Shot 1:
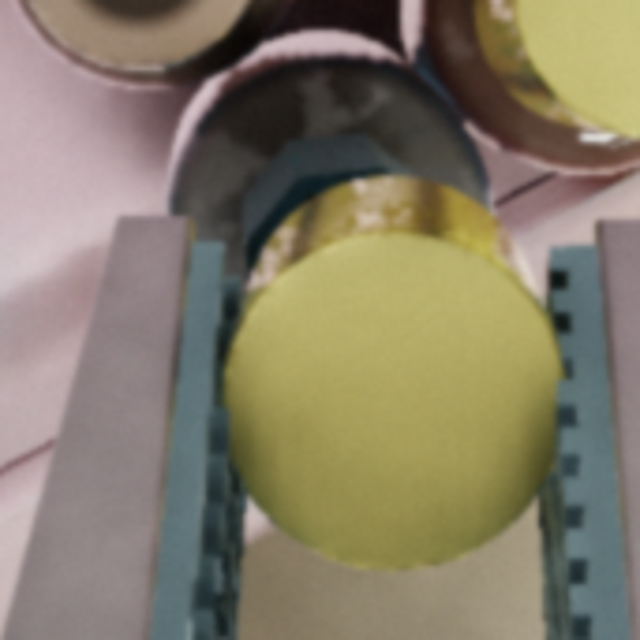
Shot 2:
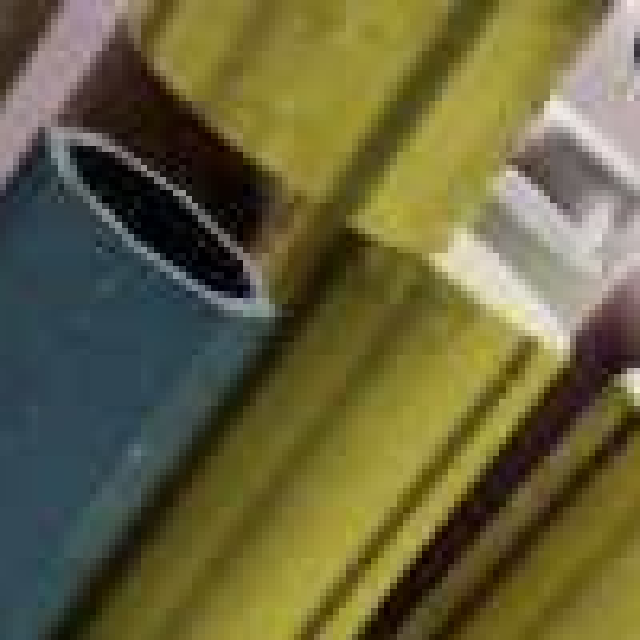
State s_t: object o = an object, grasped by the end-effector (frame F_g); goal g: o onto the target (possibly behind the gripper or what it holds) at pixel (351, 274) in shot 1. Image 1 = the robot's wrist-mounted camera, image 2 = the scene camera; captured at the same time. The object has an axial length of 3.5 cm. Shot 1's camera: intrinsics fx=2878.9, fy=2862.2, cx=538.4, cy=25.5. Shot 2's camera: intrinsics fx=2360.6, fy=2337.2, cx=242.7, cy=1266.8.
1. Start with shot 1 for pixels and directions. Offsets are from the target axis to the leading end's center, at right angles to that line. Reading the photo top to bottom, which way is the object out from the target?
Toward the bottom
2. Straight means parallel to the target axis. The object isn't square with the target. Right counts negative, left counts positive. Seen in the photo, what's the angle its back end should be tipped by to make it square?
-3.1°
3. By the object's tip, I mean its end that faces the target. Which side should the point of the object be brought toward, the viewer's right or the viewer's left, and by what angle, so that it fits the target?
The viewer's left, 3.1°
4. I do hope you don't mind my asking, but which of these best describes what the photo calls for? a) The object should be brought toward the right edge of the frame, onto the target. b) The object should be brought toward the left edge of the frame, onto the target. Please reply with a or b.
b
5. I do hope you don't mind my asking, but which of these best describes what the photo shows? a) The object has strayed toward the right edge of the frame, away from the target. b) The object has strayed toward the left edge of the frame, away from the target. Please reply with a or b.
a
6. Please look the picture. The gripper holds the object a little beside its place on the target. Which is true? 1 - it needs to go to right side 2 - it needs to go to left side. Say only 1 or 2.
2
